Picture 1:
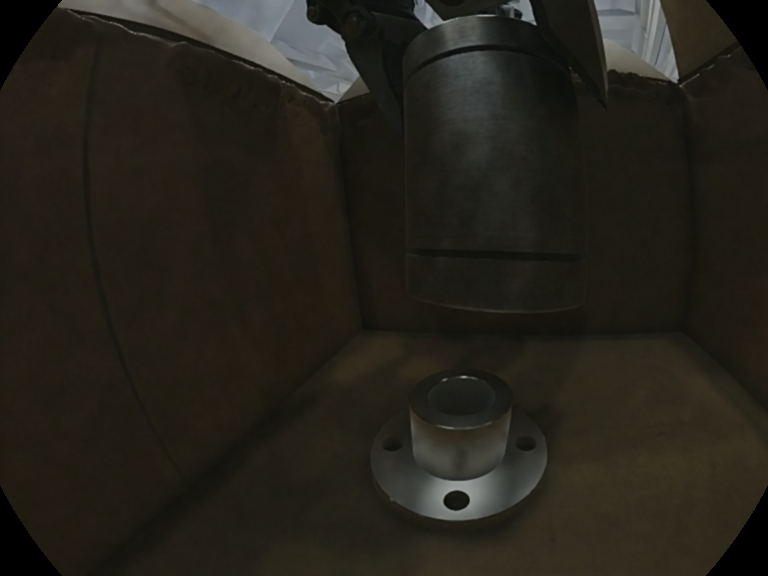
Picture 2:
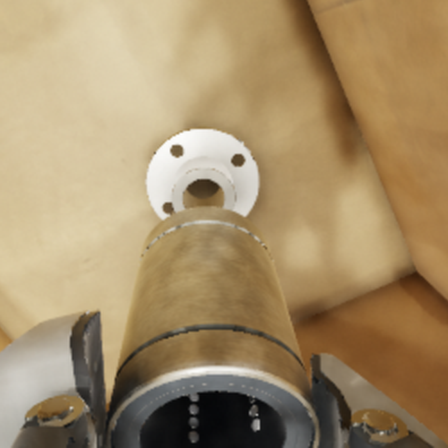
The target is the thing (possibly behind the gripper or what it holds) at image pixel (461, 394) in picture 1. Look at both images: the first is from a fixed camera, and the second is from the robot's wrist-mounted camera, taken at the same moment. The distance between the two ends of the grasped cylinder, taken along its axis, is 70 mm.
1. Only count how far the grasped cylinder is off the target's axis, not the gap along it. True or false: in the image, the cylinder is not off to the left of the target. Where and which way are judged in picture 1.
True
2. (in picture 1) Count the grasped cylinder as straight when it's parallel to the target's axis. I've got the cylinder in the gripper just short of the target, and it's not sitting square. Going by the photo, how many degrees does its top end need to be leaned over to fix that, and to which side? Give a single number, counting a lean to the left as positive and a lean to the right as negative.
4°
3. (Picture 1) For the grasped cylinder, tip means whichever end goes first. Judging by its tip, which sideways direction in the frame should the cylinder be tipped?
Right
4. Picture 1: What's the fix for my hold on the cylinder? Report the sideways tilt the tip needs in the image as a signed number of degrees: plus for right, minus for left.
4°
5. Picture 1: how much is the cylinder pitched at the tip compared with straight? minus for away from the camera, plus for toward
+7°
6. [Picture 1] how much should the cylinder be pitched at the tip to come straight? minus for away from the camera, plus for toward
-7°
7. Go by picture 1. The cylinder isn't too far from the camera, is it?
Yes, it is.
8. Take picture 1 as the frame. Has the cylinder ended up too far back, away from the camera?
Yes
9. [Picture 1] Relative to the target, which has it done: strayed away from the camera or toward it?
away
